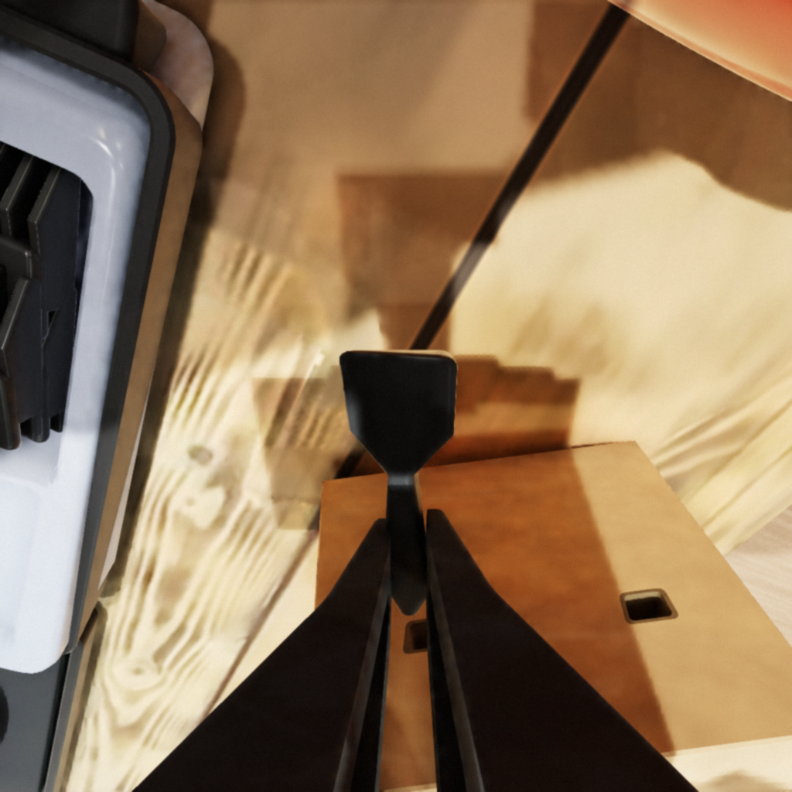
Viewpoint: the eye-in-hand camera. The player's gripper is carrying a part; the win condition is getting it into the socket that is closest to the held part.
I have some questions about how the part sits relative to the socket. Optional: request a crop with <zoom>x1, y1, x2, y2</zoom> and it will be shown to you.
<zoom>320, 480, 580, 740</zoom>
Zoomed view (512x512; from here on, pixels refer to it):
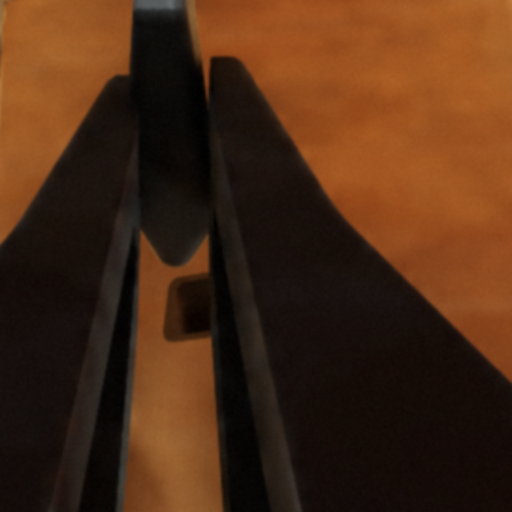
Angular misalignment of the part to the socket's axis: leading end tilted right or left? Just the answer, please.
left
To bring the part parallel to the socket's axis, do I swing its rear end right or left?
left
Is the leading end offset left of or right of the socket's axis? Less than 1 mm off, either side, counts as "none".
left
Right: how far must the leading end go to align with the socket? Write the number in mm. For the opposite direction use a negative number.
3.2
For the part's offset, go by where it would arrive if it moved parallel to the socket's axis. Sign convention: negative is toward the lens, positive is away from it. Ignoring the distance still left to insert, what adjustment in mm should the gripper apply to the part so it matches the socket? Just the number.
3.8
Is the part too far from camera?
No
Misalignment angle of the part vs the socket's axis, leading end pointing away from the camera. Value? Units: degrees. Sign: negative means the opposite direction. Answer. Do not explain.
1
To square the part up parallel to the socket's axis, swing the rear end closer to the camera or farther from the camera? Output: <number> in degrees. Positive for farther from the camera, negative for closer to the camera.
1
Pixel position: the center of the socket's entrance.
[212, 303]
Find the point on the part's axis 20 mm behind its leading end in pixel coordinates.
[173, 135]
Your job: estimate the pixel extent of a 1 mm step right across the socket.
7.9
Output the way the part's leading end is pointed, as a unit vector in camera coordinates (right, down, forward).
[0.05, 0.84, 0.54]
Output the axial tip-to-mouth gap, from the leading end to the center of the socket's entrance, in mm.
16.2
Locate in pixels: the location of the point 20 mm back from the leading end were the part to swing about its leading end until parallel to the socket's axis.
[162, 134]
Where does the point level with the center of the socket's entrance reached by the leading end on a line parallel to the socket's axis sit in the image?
[190, 335]
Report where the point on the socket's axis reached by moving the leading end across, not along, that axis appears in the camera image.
[202, 221]
